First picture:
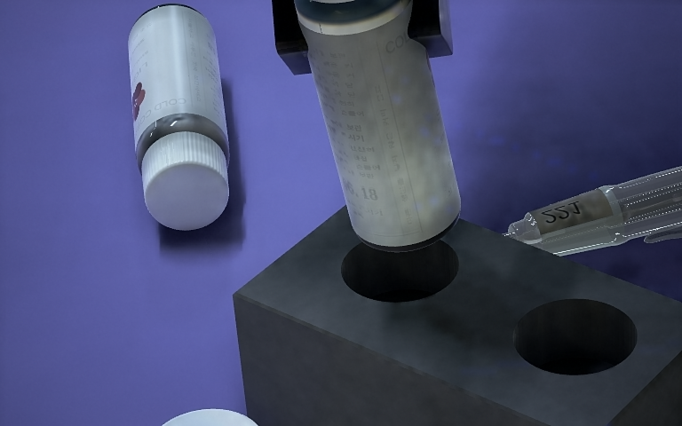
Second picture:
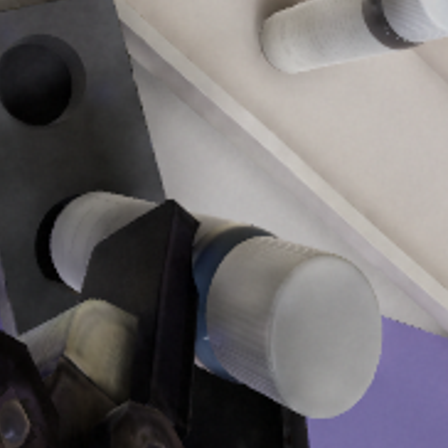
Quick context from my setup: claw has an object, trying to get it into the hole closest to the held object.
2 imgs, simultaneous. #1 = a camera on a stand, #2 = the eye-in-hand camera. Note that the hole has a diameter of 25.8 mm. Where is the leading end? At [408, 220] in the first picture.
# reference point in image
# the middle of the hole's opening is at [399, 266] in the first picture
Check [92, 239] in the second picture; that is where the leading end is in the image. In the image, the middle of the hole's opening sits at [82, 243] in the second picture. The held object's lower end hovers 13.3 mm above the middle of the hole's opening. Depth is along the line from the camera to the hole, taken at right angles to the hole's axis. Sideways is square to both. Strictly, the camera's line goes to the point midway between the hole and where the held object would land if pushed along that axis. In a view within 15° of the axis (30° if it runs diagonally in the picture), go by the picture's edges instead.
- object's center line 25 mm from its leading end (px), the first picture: [385, 128]
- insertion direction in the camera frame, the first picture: [0.07, 0.82, 0.57]
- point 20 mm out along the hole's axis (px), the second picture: [104, 255]
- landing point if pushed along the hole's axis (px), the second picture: [78, 233]
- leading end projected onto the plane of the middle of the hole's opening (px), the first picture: [411, 270]
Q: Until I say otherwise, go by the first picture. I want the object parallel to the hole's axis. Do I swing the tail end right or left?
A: right
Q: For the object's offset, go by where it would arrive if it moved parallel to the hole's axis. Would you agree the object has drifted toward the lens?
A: Yes
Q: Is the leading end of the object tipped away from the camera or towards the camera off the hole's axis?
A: away
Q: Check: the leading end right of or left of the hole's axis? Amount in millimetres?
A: 2 mm right
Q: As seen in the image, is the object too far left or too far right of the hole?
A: Too far right
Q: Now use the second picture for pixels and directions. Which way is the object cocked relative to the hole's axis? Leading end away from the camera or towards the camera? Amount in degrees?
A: 8° towards
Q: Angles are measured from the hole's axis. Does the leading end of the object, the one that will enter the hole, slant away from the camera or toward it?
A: toward
